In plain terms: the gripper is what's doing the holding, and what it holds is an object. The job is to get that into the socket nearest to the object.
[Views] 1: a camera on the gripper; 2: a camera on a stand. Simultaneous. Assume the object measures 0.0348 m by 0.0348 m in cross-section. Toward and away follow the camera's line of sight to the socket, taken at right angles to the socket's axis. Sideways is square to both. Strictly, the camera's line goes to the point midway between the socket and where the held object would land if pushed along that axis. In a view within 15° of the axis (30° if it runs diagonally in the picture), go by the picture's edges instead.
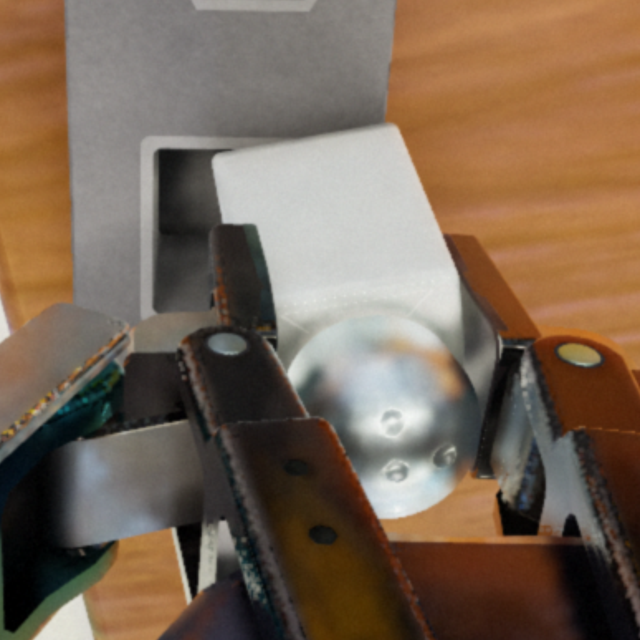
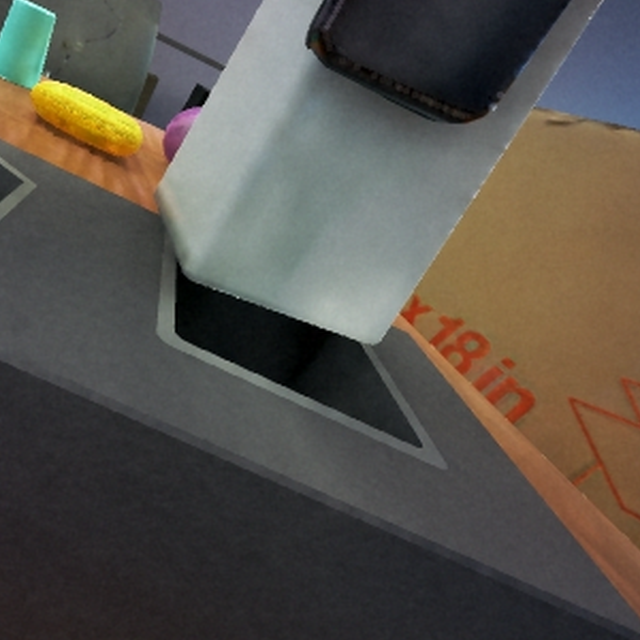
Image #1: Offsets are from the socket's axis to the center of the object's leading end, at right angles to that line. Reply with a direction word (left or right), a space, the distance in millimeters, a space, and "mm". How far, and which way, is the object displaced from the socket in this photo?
right 14.1 mm

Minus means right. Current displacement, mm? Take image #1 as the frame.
-14.1 mm

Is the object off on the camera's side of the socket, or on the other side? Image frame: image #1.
the camera's side

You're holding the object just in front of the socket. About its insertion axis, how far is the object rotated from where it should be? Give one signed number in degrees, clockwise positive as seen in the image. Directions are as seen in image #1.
-11.4°

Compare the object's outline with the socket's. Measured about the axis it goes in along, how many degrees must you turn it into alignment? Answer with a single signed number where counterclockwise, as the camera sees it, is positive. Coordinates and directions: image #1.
-11.4 degrees

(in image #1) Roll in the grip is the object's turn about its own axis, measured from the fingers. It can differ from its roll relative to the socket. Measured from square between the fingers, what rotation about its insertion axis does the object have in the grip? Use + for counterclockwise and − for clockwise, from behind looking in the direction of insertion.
12.9°

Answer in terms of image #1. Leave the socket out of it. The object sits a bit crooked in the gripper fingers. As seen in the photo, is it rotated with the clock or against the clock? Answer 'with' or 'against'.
against
